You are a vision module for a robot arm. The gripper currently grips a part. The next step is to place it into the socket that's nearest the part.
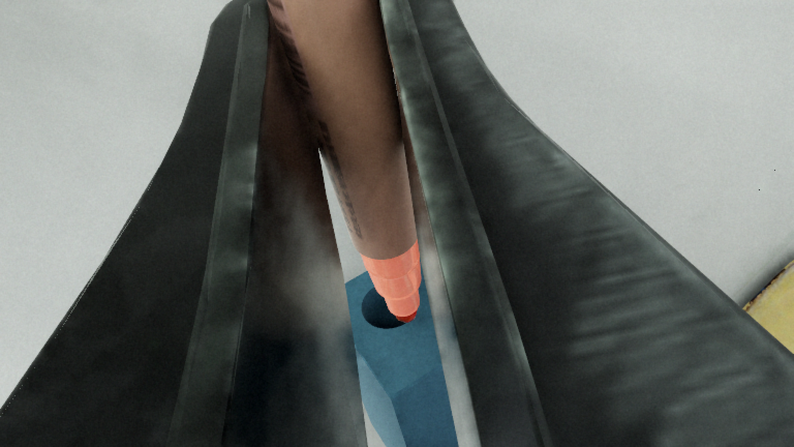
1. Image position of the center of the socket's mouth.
(390, 304)

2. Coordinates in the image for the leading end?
(408, 318)

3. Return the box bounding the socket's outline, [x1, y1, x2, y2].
[361, 281, 419, 328]

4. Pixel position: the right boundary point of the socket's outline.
(418, 296)

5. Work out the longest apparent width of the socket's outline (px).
58 px

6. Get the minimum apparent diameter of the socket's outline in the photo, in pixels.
46 px

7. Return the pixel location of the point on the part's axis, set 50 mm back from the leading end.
(357, 117)

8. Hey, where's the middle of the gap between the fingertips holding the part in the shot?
(350, 88)

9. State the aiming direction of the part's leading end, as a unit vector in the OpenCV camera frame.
[0.15, 0.63, 0.76]

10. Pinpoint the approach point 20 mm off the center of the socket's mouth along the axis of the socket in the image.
(371, 237)

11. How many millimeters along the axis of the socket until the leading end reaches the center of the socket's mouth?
3.1 mm

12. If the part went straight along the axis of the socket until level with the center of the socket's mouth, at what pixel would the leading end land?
(410, 327)

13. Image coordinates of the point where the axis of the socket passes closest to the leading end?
(387, 294)

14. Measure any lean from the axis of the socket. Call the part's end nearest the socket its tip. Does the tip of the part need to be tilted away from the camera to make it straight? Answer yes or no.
no

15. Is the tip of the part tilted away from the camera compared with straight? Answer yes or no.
yes

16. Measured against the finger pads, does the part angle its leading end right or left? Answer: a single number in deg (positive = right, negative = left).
0

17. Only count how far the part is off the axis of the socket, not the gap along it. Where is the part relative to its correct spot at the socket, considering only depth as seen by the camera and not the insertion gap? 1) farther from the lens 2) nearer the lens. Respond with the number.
2

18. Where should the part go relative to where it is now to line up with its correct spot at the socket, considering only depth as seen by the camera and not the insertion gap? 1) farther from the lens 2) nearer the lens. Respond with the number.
1
